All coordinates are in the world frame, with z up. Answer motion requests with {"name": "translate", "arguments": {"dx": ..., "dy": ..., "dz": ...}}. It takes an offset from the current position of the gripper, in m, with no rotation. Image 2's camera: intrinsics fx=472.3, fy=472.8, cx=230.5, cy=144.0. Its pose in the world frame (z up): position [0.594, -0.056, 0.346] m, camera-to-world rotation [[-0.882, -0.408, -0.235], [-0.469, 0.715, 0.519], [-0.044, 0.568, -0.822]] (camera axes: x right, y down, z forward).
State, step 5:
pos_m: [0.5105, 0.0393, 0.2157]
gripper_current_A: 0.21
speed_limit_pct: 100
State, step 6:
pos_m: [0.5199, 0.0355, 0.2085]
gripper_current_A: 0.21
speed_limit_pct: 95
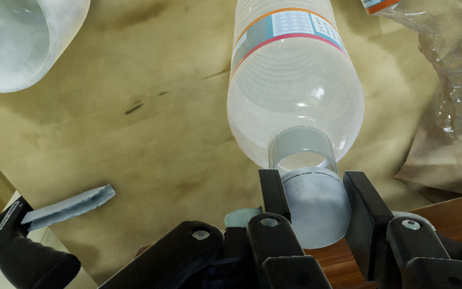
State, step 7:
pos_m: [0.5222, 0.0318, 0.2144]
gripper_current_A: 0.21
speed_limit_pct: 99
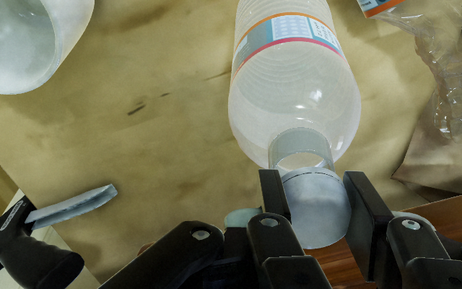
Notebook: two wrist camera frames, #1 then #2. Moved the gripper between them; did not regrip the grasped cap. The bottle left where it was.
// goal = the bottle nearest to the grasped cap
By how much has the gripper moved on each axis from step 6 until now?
[0.0023, -0.0037, 0.0059]

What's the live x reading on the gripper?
0.5222

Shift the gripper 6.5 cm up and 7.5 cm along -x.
{"name": "translate", "arguments": {"dx": -0.0750, "dy": 0.0000, "dz": 0.0650}}
